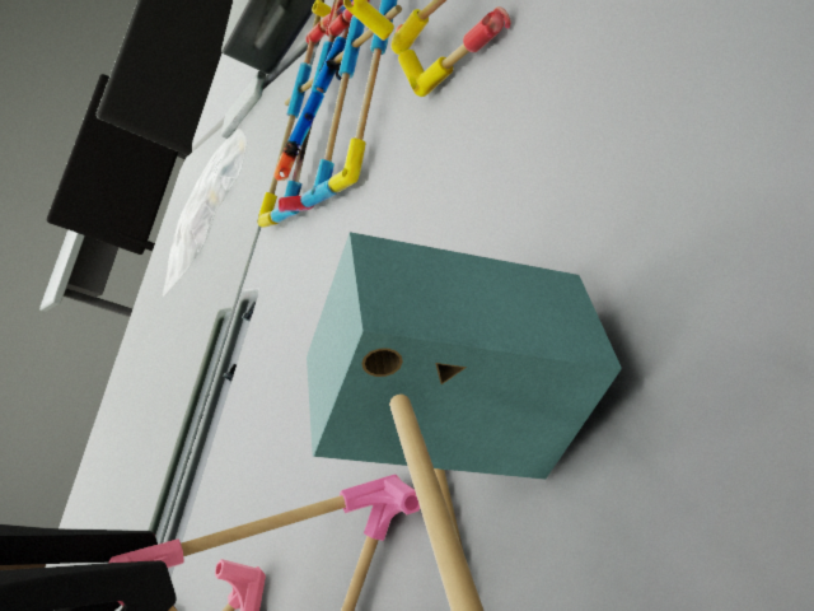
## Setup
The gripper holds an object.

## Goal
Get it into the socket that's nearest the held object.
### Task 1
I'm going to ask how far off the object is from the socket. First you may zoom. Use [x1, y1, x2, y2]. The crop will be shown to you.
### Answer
[280, 270, 530, 520]
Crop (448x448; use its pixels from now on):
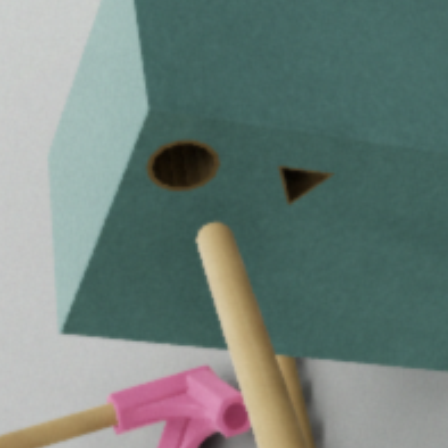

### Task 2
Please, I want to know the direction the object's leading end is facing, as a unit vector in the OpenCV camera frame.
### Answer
[-0.16, -0.35, 0.92]

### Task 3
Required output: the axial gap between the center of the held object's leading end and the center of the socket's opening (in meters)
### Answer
0.0167 m

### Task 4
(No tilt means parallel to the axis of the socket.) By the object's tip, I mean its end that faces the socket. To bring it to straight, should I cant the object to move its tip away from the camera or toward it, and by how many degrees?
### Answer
Tip toward the camera, 20.5°

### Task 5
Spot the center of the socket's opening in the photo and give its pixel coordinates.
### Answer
[183, 165]

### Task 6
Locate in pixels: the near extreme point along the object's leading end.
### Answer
[211, 221]

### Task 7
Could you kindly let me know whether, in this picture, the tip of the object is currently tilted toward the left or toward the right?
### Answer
The tip is tilted toward the left.

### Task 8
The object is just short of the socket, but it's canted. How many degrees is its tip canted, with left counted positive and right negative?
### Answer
+3.9°

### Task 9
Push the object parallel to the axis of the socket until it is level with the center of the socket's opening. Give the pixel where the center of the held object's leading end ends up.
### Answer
[199, 146]

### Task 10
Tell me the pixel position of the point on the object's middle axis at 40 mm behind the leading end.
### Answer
[272, 416]

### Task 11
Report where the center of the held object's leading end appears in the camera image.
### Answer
[214, 237]

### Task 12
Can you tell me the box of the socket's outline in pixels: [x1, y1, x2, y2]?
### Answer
[152, 143, 214, 187]

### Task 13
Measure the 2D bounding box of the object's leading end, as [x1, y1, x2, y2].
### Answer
[196, 221, 232, 253]

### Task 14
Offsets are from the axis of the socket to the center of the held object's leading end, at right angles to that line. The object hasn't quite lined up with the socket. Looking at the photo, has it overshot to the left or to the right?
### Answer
It has overshot to the right.

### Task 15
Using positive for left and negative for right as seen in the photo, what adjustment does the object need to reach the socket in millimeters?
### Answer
+2.6 mm

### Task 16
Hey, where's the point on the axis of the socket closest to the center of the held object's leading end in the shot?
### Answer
[197, 257]

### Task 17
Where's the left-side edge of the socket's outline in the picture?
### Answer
[152, 170]

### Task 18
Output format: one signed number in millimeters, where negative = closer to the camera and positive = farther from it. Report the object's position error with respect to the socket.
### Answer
-3.3

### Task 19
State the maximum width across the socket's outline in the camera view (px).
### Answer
62 px

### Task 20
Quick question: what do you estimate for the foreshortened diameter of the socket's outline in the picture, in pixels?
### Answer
43 px
